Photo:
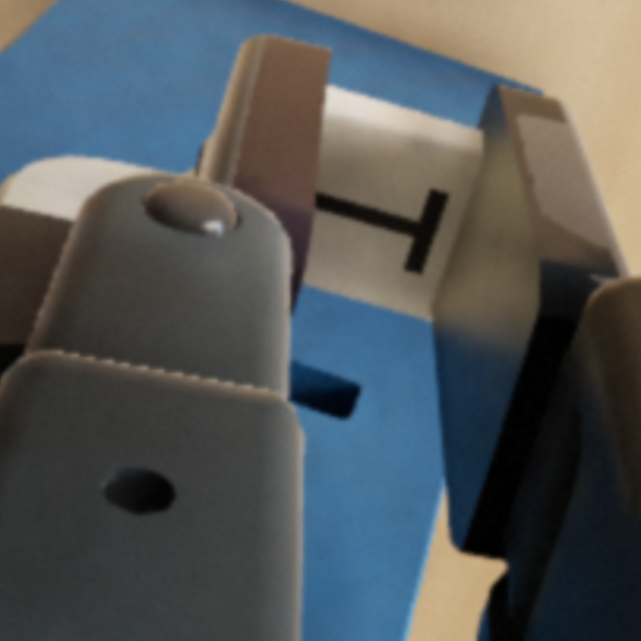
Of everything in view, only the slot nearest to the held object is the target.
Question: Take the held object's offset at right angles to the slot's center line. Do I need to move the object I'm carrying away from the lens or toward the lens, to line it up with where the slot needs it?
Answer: I need to move it away from the lens.
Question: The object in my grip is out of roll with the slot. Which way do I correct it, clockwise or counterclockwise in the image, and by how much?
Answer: Clockwise, by 5°.
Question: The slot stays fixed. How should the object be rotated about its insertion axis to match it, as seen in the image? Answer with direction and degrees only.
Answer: clockwise 5 degrees
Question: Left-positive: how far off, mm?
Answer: -6 mm
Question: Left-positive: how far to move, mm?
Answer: 6 mm
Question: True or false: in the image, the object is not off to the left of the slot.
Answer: True
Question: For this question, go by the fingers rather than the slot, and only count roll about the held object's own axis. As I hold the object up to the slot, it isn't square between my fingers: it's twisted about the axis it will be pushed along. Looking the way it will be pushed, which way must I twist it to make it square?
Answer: Counterclockwise
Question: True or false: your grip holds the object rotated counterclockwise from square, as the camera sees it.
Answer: False
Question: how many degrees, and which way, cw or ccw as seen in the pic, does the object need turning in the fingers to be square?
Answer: 6° ccw
